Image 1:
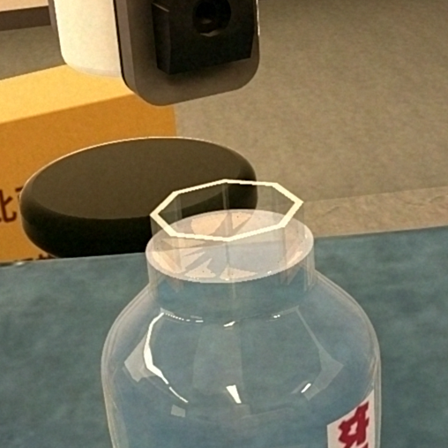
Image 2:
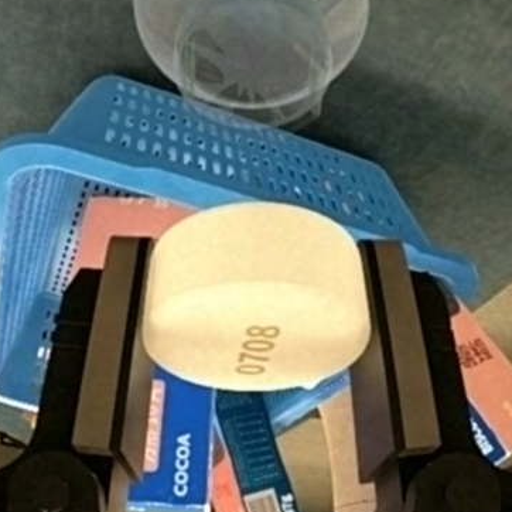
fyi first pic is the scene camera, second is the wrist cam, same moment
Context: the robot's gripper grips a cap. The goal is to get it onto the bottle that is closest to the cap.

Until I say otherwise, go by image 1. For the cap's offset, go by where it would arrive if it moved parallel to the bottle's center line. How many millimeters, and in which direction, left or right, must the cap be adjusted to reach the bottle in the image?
9.5 mm, right
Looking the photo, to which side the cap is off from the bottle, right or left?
Left
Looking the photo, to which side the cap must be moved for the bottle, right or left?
Right
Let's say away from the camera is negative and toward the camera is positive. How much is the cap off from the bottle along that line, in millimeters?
+4.3 mm
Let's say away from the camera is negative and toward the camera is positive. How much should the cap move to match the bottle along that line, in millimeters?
-4.3 mm
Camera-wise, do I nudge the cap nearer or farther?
farther
